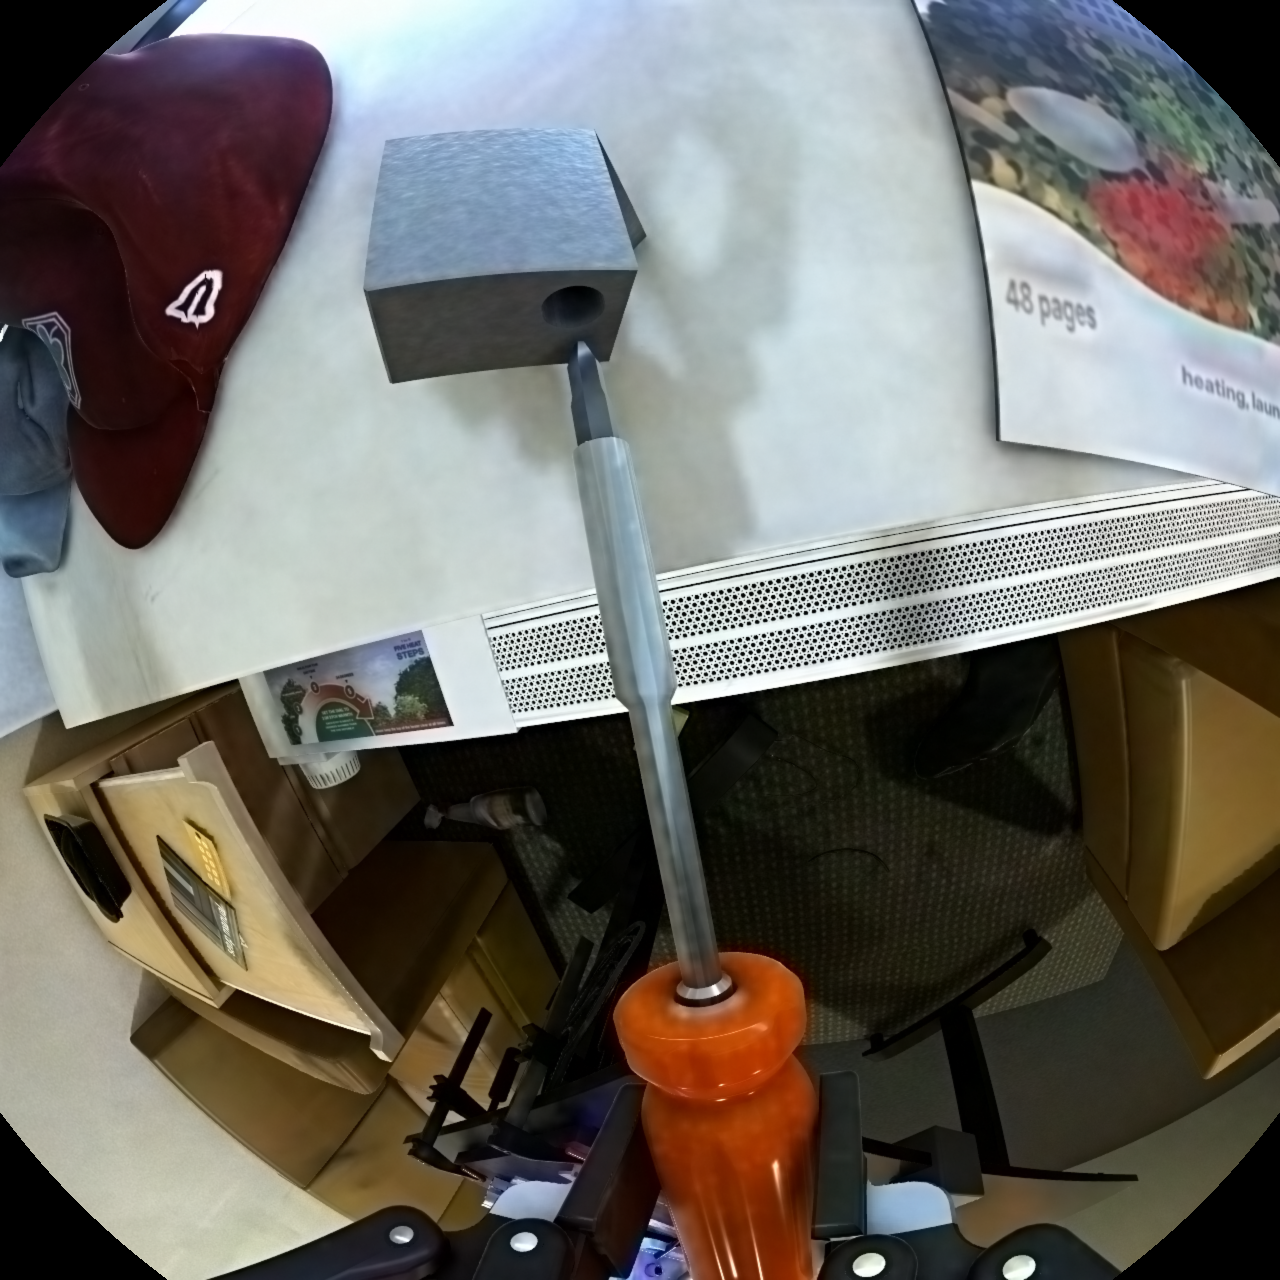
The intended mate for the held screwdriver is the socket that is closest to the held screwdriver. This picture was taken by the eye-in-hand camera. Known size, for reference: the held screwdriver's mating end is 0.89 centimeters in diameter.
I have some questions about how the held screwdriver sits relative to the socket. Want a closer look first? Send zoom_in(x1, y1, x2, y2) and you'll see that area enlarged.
zoom_in(450, 250, 770, 570)
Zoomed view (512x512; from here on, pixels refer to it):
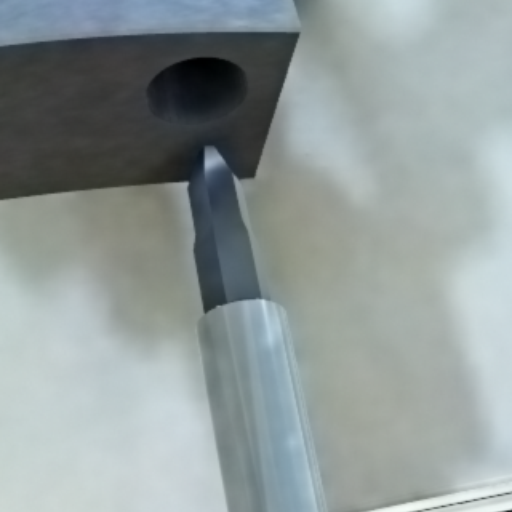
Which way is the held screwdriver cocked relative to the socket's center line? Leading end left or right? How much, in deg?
0°
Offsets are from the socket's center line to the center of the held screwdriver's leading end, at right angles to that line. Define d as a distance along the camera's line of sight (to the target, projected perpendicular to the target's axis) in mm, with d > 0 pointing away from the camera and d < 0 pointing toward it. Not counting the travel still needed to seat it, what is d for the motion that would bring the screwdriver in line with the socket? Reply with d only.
-8
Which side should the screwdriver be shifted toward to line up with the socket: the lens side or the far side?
the lens side
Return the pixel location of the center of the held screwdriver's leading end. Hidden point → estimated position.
(208,150)
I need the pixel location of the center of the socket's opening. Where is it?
(197,92)
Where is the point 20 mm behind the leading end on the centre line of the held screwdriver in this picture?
(237,307)
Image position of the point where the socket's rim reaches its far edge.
(203,123)
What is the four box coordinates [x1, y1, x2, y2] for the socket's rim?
[145, 57, 248, 124]
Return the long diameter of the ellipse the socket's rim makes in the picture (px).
105
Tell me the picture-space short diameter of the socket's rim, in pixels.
65
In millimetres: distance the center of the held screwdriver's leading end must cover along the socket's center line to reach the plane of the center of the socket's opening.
1 mm
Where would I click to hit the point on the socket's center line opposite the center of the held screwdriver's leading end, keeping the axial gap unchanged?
(199,101)
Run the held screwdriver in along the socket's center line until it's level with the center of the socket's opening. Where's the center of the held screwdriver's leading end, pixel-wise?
(206,141)
